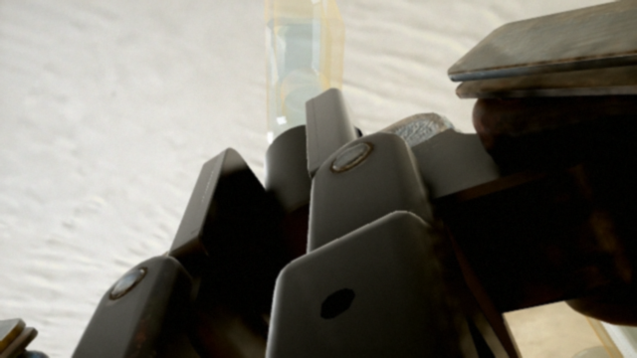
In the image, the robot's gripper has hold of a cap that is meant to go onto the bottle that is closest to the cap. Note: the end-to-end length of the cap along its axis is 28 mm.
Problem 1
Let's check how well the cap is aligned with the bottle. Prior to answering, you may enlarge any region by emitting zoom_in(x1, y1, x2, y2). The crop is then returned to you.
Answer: zoom_in(240, 70, 430, 260)
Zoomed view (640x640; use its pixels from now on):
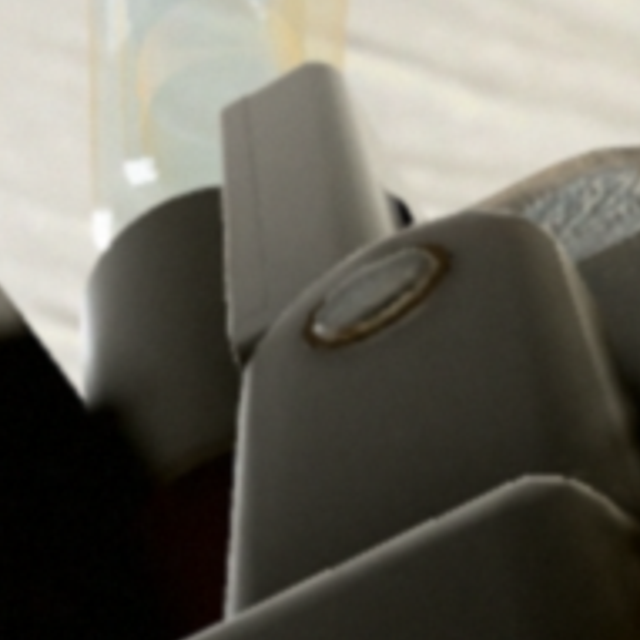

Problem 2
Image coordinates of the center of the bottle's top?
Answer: (229, 136)

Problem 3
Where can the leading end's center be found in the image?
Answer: (232, 321)

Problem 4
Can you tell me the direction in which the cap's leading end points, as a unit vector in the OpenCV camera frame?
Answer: [-0.11, -0.53, 0.84]

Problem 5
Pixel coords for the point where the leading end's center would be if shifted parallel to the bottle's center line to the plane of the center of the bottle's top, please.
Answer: (215, 182)

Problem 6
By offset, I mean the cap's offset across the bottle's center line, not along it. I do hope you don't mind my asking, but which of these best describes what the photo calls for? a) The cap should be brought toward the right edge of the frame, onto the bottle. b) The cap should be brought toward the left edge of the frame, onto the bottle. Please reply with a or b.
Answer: a

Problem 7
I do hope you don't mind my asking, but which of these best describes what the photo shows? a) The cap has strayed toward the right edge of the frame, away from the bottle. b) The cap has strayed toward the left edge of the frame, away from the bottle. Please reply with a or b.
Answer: b

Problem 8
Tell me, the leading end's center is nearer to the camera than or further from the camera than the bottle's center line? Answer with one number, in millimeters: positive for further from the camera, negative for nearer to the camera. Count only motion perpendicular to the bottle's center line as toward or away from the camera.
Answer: 3.5

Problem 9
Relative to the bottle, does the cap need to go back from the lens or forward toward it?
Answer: Forward toward the lens, 3.5 mm.

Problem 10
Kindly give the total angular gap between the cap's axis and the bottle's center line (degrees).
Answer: 2°
